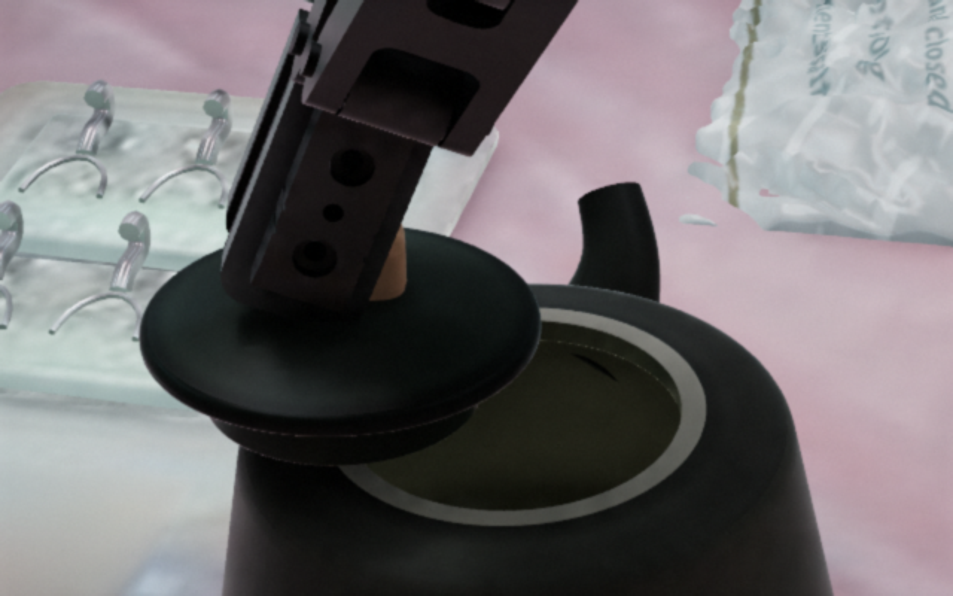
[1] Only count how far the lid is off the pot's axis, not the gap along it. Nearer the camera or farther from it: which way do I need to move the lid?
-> Nearer the camera.

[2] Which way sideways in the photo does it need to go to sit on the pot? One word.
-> right

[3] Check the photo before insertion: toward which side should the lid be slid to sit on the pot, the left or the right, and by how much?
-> The right, 26 mm

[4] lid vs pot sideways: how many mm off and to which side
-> 26 mm, left

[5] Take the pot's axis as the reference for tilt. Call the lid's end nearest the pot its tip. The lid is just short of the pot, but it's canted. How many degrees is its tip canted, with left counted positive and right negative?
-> +2°

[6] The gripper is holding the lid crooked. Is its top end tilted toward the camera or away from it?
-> away

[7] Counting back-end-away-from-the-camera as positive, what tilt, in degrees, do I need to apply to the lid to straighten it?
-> -3 degrees

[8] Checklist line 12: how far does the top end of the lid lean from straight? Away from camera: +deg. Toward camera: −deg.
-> 3°
